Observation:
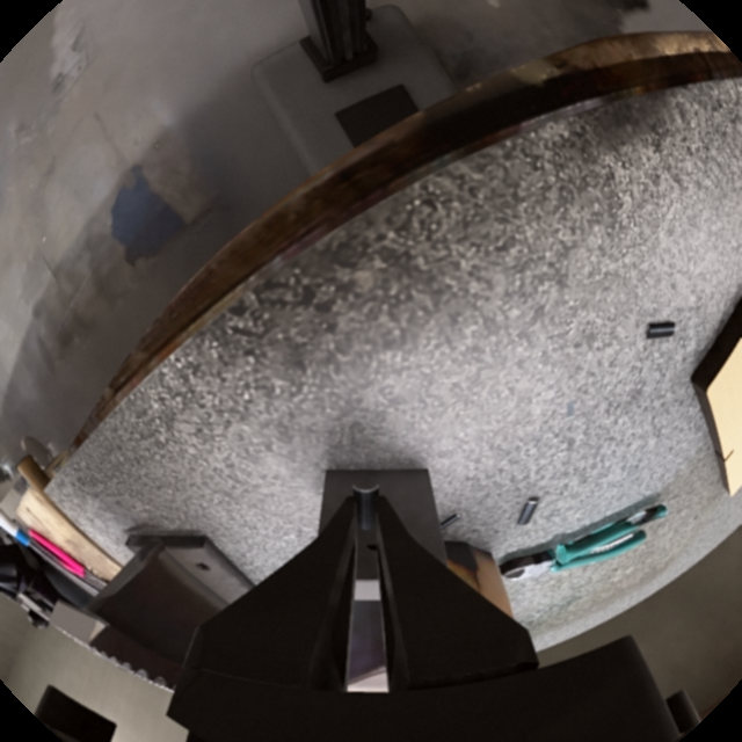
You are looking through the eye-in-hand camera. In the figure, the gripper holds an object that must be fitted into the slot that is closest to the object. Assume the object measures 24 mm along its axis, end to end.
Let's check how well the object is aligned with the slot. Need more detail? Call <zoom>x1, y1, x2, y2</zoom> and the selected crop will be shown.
<zoom>320, 460, 440, 580</zoom>
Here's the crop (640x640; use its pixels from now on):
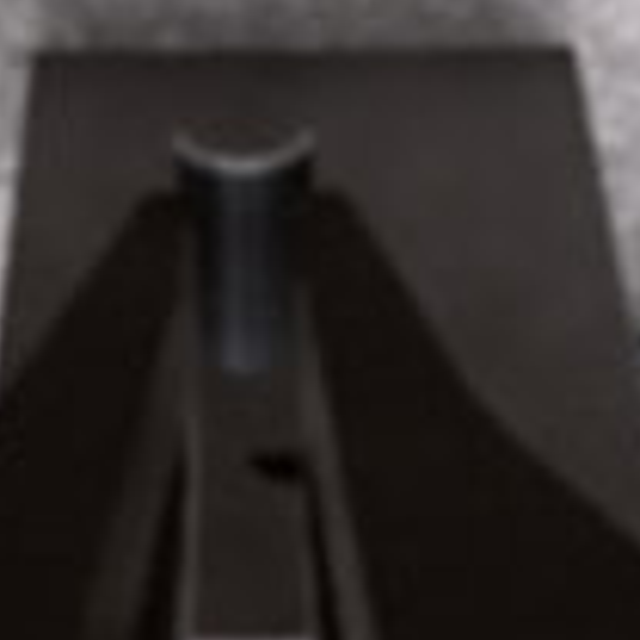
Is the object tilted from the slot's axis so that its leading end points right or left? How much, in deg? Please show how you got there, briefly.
Leading end at (250, 358)
20 mm back along its center line: (244, 187)
If it were straight, that would be at (250, 169)
The difference has a component of 5.6 px left
At about 16.17 px/mm, that's 5.6 / 16.17 = 0.3 mm
Its rear end leans asin(0.3 / 20) = 1° that way, so its leading end points right
Answer: 1 deg right
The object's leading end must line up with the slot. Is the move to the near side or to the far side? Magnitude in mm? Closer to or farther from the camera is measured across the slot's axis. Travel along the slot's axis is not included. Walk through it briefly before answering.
Leading end at (250, 358), slot at (300, 468)
Gap along the axis ≈ 18.2 mm
Pushed straight in, it lands at (250, 493)
Its miss has a component of 25.8 px to the near side
Scale that way ≈ 10.49 px/mm
Offset = 25.8 / 10.49 = 2.5 mm
Answer: 2.5 mm to the far side
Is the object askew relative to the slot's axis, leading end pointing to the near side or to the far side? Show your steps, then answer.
Leading end at (250, 358)
20 mm back along its center line: (244, 187)
If it were straight, that would be at (250, 169)
The difference has a component of 17.8 px to the near side
At about 11.84 px/mm, that's 17.8 / 11.84 = 1.5 mm
Its rear end leans asin(1.5 / 20) = 4° that way, so its leading end points to the far side
Answer: far side
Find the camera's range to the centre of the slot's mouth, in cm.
14.4 cm
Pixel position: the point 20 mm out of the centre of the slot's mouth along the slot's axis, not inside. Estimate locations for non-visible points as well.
(306, 317)
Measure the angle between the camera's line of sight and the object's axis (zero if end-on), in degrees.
32
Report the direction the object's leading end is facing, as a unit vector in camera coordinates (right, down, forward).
[0.01, 0.86, 0.51]
